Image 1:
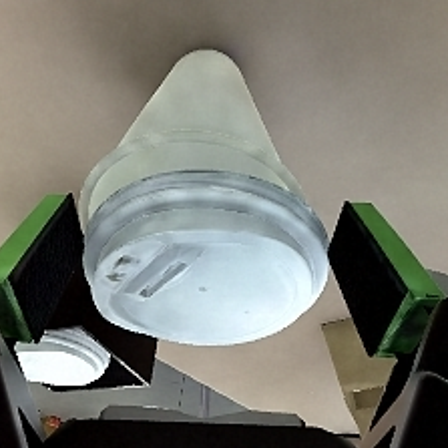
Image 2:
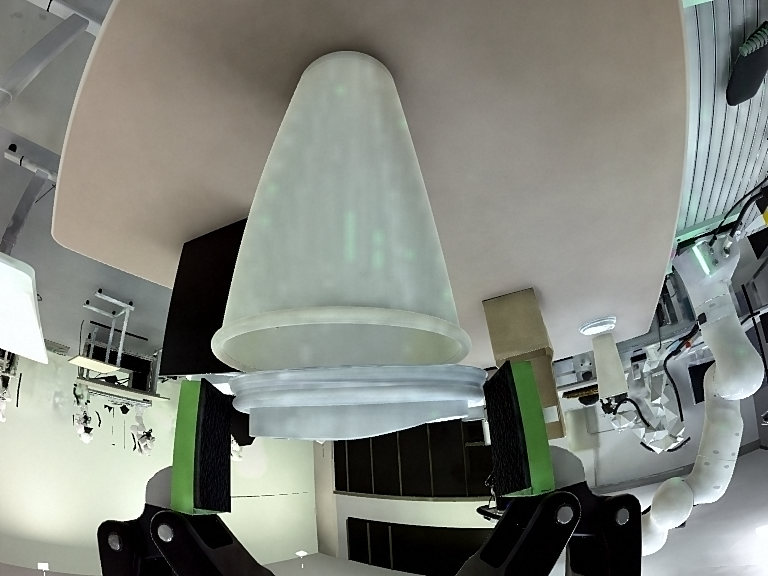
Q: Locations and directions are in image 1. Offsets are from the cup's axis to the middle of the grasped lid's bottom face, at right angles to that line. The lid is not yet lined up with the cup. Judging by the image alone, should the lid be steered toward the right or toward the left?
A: Toward the left
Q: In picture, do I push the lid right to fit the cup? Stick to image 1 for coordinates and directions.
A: No
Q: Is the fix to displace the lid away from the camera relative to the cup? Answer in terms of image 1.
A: No
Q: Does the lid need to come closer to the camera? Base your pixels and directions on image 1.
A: Yes.
